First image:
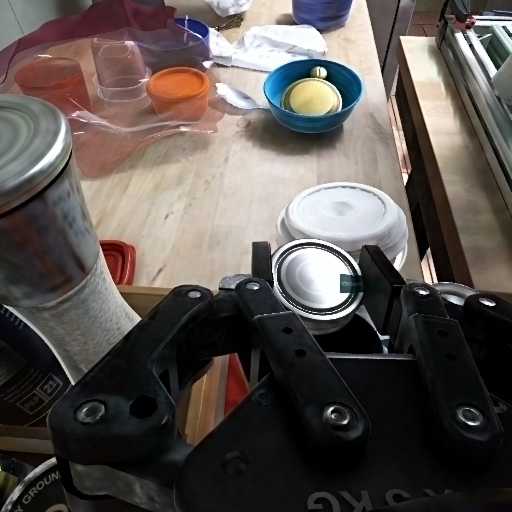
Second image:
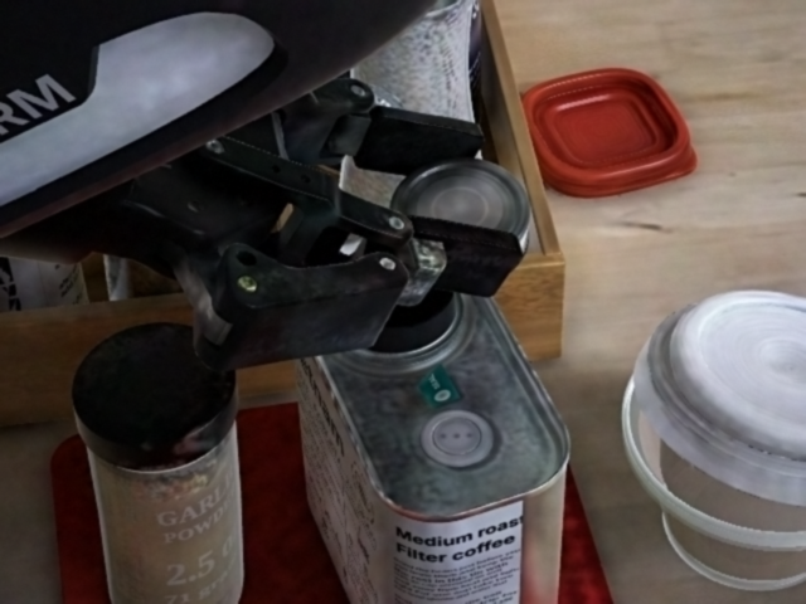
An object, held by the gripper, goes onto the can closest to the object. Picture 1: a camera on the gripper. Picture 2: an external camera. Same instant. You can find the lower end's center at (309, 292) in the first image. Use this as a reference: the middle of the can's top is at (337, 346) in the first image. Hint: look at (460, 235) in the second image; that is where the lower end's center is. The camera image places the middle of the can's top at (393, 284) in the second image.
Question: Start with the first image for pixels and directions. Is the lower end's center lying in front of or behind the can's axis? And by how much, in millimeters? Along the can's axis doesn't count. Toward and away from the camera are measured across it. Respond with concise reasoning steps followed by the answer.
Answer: The first image: lower end at (309, 292), can at (337, 346)
The second image: lower end at (460, 235), can at (393, 284)
Let g be the gap along the axis, d the offset away from the first image's camera, and s the offset to the right in the first image
s ≈ -17.2 mm
In the first image it looks 18.1 mm out along the axis: 0.46 g + 0.88 d + 0.1 s = 18.1
In the second image it looks 14.6 mm out along the axis: 0.7 g - 0.1 d - 0.71 s = 14.6
Solving: g = 6.2 mm, d = 19.3 mm
=> 19.3 mm behind
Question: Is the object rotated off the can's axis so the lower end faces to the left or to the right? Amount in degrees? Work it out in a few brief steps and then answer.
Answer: Lower end at (309, 292)
10 mm back along its center line: (314, 280)
If it were straight, that would be at (311, 279)
The difference has a component of 2.9 px to the right
At about 2.35 px/mm, that's 2.9 / 2.35 = 1.2 mm
Its back end leans asin(1.2 / 10) = 7° that way, so its lower end points to the left
=> 7° left
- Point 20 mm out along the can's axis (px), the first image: (345, 323)
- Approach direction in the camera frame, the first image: [0.02, 0.63, 0.78]
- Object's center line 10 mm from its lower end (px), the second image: (459, 214)
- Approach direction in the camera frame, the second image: [0.02, 0.69, 0.72]
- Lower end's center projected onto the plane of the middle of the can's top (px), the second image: (460, 249)
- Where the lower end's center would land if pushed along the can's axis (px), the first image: (308, 299)
